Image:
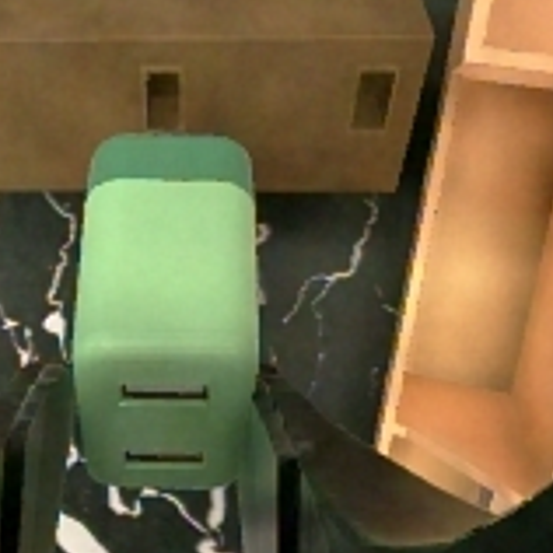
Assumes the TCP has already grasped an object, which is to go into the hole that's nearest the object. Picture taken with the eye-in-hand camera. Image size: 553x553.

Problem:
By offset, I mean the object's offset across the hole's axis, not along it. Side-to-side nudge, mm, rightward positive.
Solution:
-2.2 mm
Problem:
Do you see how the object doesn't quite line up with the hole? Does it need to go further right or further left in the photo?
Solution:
It needs to go further left.
